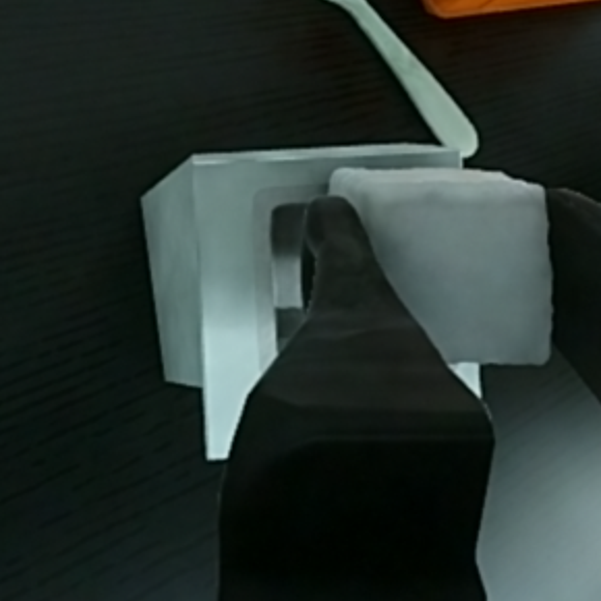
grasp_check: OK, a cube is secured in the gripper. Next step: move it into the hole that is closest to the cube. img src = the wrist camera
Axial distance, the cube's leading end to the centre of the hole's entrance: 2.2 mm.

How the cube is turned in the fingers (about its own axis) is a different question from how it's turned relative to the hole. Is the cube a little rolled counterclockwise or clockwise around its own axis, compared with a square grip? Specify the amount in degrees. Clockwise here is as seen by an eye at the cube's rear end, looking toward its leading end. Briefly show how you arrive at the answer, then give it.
Across its leading end, its midline runs from (401, 167) to (403, 318)
Square in the fingers, that would run from (399, 167) to (404, 318)
So it's rolled about 1° clockwise
So: clockwise, 1°
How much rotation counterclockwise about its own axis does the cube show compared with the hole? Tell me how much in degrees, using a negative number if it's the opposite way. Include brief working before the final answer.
Across its leading end, its midline runs from (401, 167) to (403, 318)
Matched to the hole, that would run from (396, 167) to (407, 318)
So it's rolled about 3° clockwise
So: -3
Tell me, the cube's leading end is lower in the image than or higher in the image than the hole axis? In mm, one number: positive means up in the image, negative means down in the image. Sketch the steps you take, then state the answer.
Leading end at (402, 242), hole at (354, 280)
Gap along the axis ≈ 2.2 mm
Pushed straight in, it lands at (398, 240)
Its miss has a component of 40.3 px up in the image
Scale that way ≈ 4.53 px/mm
Offset = 40.3 / 4.53 = 8.9 mm
So: 8.9
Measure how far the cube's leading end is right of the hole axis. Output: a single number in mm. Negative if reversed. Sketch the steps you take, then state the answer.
Leading end at (402, 242), hole at (354, 280)
Gap along the axis ≈ 2.2 mm
Pushed straight in, it lands at (398, 240)
Its miss has a component of 44.7 px right
Scale that way ≈ 4.46 px/mm
Offset = 44.7 / 4.46 = 10.0 mm
So: 10.0
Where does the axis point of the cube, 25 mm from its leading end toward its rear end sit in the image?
(449, 268)
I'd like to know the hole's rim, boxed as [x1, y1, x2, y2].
[267, 194, 442, 368]
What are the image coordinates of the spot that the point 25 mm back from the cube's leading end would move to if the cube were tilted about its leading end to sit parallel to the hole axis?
(452, 269)
